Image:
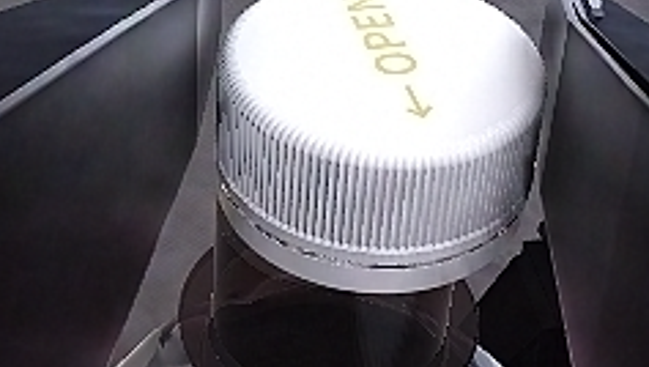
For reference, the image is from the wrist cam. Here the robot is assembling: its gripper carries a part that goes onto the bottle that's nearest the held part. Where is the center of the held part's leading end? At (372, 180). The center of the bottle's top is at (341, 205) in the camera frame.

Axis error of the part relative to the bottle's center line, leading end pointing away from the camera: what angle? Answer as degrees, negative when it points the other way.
3
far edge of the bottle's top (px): (350, 133)
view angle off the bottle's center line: 51°
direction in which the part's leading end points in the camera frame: [-0.08, 0.86, 0.50]
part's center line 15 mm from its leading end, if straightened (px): (386, 48)
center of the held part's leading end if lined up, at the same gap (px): (344, 175)
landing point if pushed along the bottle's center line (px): (368, 209)
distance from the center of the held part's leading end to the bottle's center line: 3 mm
